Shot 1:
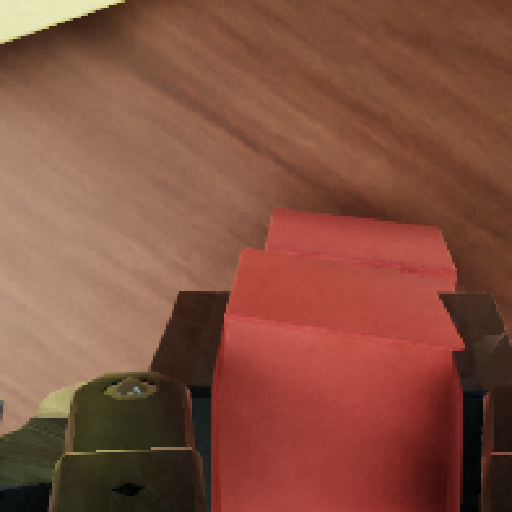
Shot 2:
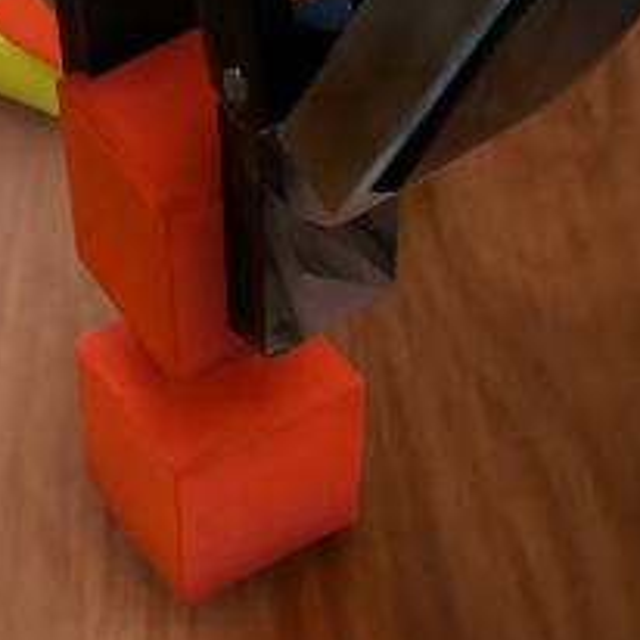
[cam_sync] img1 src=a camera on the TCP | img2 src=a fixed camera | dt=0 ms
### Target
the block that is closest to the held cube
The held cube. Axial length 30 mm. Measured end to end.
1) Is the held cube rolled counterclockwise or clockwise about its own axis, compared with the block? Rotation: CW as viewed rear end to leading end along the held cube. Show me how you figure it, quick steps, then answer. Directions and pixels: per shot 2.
Across its leading end, its midline runs from (124, 321) to (312, 242)
Matched to the block, that would run from (126, 323) to (310, 240)
So it's rolled about 2° clockwise
So: clockwise

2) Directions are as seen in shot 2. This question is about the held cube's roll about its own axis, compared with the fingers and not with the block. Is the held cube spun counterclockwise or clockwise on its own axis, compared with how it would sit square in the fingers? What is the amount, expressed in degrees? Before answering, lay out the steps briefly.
Across its leading end, its midline runs from (124, 321) to (312, 242)
Square in the fingers, that would run from (132, 330) to (303, 233)
So it's rolled about 8° clockwise
So: 8° clockwise

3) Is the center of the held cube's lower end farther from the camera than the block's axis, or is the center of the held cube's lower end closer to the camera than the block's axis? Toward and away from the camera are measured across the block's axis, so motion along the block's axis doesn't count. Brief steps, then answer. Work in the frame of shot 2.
Shot 2: leading end at (220, 280), block at (215, 359)
Shot 1: leading end at (331, 360), block at (348, 356)
Let g be the gap along the axis, d the offset away from shot 2's camera, and s the offset to the right in shot 2
s ≈ 1.0 mm
In shot 2 it looks 10.5 mm out along the axis: 0.7 g + 0.72 d = 10.5
In shot 1 it looks 0.5 mm out along the axis: 0.33 g - 0.61 d - 0.72 s = 0.5
Solving: g = 11.0 mm, d = 3.9 mm
So: farther

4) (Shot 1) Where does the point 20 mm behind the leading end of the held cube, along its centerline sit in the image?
(332, 417)

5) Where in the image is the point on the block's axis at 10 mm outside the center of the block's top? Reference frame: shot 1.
(349, 380)

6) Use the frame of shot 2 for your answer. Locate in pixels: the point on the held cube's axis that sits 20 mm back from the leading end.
(214, 166)

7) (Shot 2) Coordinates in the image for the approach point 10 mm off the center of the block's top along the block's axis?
(213, 306)

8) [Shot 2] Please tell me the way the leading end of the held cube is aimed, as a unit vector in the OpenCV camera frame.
[0.04, 0.70, 0.71]

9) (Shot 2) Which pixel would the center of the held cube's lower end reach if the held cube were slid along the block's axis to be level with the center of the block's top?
(222, 338)

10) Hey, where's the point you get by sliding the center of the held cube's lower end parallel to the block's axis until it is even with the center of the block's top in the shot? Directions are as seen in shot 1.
(330, 335)

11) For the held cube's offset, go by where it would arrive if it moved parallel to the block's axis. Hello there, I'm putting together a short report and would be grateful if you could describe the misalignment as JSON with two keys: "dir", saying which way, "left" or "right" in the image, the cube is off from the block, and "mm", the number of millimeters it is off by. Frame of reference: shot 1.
{"dir": "left", "mm": 2.5}

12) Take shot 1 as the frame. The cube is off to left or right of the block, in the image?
Left
